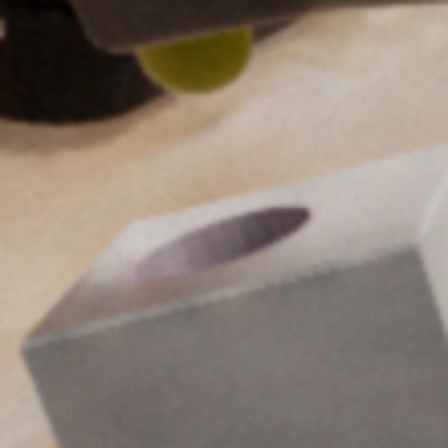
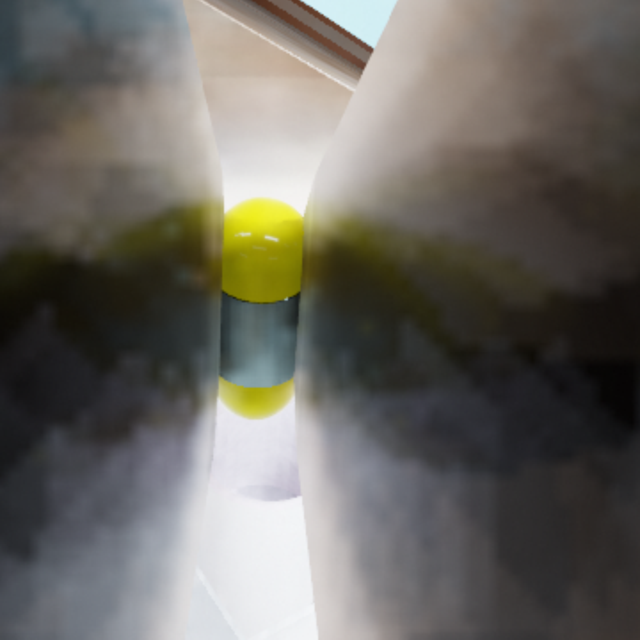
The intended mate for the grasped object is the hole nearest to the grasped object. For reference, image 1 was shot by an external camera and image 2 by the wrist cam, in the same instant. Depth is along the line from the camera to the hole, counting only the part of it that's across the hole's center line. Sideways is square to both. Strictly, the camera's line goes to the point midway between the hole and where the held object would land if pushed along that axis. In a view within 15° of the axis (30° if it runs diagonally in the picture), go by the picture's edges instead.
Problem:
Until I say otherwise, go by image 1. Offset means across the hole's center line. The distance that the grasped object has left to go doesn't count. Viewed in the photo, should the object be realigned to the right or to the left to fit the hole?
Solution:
Left

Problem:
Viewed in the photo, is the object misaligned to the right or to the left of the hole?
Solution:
Right

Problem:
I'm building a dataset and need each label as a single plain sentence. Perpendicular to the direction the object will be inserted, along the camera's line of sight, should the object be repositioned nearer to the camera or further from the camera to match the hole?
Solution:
It should be repositioned further from the camera.

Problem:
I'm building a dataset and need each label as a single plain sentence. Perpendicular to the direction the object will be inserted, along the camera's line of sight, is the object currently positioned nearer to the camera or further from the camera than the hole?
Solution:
It is positioned nearer to the camera.
